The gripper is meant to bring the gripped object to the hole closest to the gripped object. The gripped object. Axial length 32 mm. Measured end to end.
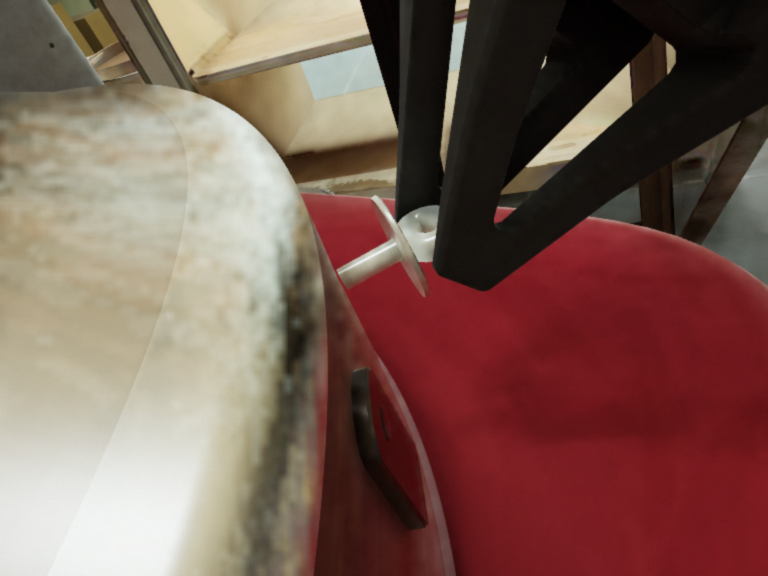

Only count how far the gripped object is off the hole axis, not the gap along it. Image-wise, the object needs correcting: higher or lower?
Lower
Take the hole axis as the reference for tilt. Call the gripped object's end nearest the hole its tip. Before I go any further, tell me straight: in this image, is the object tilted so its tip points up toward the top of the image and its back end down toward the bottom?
No
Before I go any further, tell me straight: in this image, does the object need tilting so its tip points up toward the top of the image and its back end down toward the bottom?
Yes
